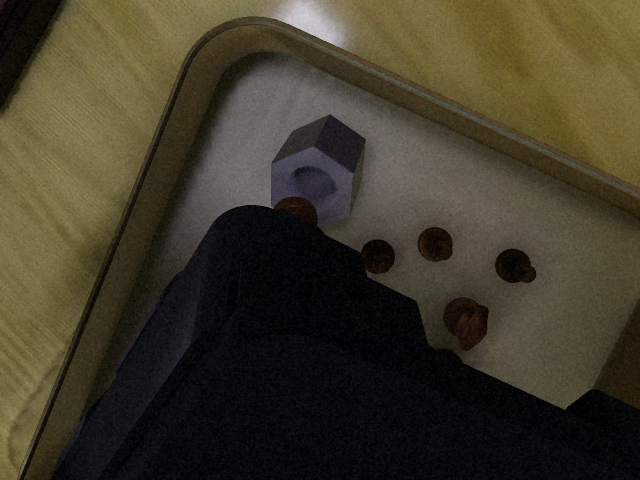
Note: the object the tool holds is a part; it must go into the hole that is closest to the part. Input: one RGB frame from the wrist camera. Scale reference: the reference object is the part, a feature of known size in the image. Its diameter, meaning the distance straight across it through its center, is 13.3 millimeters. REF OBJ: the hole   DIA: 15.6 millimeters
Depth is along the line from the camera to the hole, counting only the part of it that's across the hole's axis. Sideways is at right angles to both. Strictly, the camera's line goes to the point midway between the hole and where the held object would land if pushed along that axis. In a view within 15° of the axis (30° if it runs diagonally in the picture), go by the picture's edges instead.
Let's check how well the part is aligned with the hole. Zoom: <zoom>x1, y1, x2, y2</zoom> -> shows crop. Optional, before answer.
<zoom>230, 130, 360, 260</zoom>
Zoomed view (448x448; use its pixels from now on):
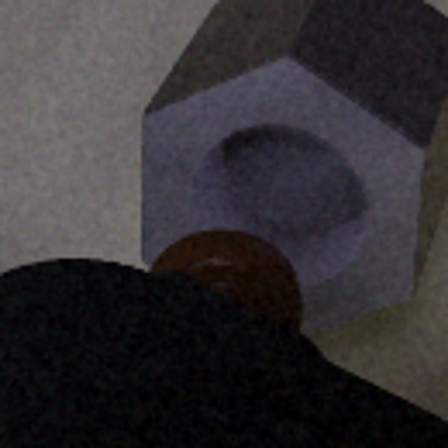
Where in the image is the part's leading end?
(221, 294)
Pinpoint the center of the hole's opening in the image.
(279, 208)
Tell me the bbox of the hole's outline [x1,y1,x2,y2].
[191, 125, 368, 288]
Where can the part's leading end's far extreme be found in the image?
(192, 355)
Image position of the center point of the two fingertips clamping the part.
(197, 356)
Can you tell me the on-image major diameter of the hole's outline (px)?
180
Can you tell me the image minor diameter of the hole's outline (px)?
159
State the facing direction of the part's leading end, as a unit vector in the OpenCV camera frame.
[-0.05, -0.58, 0.81]
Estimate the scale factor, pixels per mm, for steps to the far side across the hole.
10.3
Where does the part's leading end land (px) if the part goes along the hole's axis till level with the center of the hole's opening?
(250, 234)
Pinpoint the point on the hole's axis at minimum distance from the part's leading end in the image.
(251, 266)
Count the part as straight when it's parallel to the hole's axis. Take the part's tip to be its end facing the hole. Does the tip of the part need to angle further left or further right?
Further right
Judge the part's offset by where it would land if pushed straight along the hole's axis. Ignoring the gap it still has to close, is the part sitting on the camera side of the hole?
No
